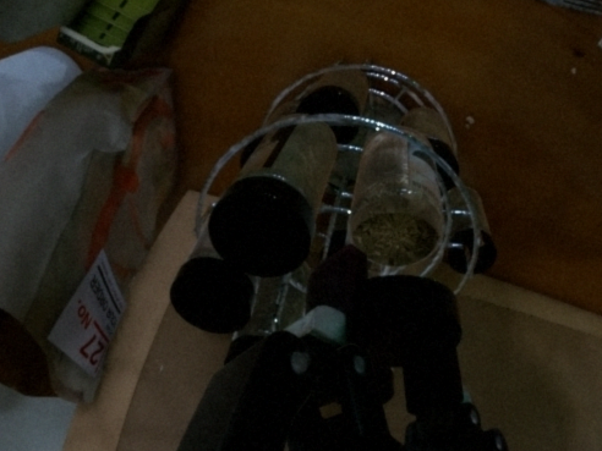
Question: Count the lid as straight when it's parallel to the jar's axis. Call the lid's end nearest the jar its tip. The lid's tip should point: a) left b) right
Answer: b
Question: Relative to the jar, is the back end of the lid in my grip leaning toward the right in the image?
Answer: Yes
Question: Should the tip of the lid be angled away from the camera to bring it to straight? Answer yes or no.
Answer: yes
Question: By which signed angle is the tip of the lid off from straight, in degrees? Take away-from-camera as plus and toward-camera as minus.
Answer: -12°
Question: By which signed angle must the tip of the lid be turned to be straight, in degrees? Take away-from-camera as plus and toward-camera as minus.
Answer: +12°
